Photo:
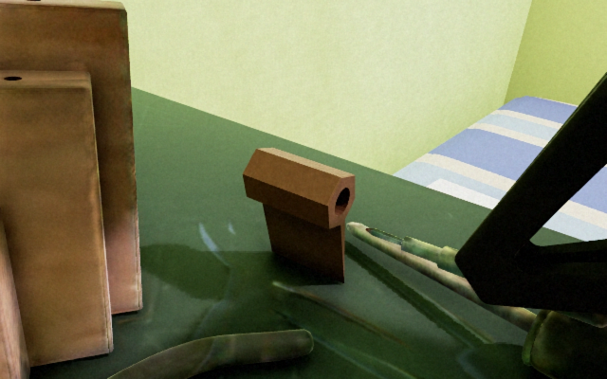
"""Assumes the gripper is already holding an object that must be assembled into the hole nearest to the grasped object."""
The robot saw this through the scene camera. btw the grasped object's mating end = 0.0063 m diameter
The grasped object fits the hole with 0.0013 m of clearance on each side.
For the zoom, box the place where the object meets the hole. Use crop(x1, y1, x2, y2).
crop(310, 110, 510, 310)
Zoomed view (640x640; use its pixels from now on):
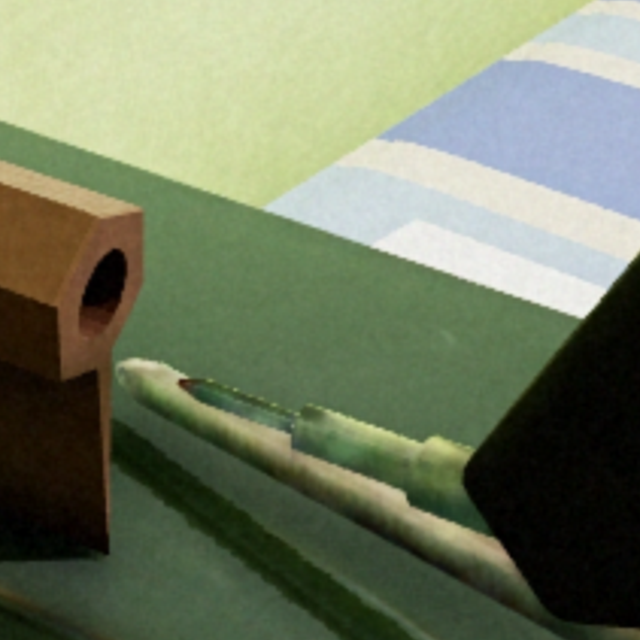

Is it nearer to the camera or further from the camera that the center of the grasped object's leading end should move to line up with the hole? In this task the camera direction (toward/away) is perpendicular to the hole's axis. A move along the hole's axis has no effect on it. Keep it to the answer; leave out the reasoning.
nearer

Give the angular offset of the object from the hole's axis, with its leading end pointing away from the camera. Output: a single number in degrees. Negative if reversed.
1

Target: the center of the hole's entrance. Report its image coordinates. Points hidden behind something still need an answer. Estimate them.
(103,294)

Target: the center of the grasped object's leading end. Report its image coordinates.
(179,381)

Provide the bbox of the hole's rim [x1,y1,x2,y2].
[78, 248, 126, 340]

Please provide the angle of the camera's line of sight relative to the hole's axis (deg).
68°

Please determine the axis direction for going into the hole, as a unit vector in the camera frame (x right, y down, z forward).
[-0.84, -0.31, 0.46]

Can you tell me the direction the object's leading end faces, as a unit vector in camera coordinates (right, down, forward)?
[-0.83, -0.29, 0.48]

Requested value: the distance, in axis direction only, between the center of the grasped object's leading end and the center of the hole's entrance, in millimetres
9.5 mm

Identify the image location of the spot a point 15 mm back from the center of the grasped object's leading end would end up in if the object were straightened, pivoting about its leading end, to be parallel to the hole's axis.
(332,440)

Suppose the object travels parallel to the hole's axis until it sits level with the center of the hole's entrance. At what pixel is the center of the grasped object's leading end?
(89,347)
